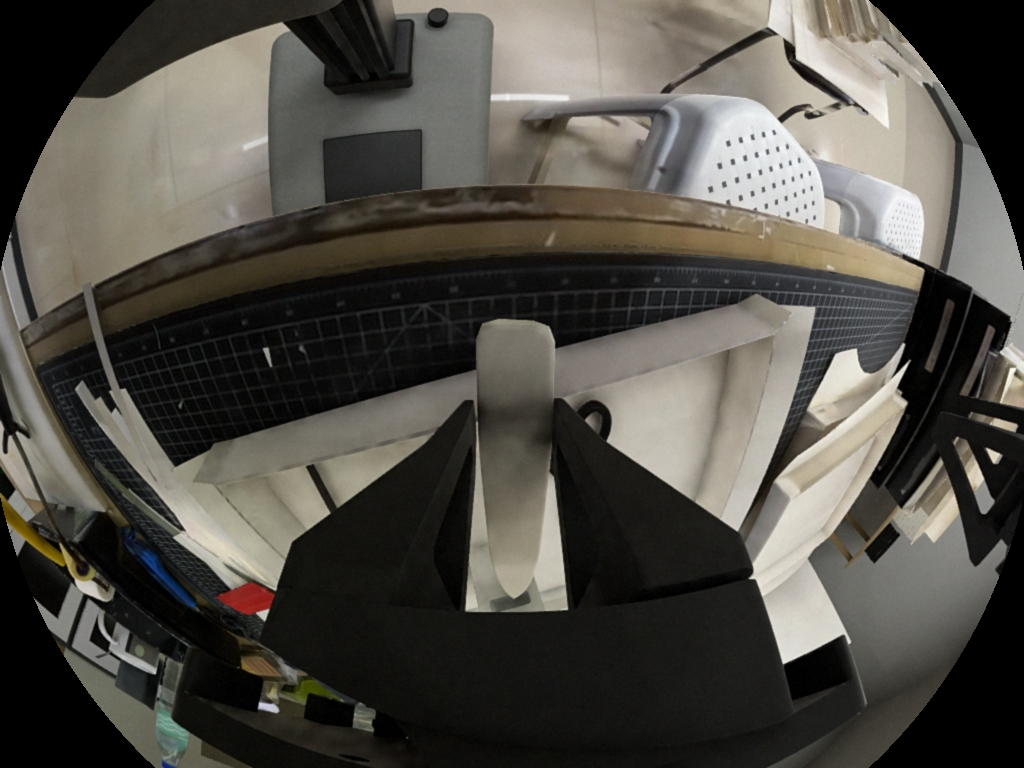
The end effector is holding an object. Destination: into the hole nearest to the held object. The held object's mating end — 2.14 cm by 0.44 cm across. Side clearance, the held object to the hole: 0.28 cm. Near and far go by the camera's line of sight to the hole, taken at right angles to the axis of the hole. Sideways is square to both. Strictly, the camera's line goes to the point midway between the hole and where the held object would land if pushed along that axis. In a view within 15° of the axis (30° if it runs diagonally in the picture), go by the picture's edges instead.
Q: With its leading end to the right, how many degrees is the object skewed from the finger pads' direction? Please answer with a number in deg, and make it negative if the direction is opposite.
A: -1
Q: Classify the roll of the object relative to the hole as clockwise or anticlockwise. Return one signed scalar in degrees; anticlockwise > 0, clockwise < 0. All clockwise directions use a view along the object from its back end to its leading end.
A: -21
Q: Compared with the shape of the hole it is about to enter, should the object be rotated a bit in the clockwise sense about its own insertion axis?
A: No
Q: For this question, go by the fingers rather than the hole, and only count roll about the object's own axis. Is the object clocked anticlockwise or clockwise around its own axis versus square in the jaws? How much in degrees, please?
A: Clockwise, 7 deg
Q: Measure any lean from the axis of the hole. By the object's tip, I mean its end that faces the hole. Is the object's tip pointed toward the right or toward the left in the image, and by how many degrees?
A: Toward the left, 9°
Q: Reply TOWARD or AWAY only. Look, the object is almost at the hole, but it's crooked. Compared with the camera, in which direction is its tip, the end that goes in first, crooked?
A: AWAY
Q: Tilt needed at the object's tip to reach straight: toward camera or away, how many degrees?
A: Toward, 5°
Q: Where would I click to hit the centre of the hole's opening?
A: [510, 602]
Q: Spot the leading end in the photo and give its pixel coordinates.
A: [513, 596]
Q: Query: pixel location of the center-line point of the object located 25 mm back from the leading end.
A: [514, 581]
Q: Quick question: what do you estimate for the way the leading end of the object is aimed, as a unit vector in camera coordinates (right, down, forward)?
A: [0.00, 0.82, 0.57]
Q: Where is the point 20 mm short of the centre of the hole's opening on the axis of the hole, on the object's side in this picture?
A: [504, 590]
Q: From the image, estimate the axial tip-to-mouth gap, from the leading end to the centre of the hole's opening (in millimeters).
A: 7.8 mm
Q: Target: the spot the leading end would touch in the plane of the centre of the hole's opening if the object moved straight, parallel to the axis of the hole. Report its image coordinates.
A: [516, 600]
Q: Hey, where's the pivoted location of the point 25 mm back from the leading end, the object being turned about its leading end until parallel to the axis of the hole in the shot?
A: [506, 580]
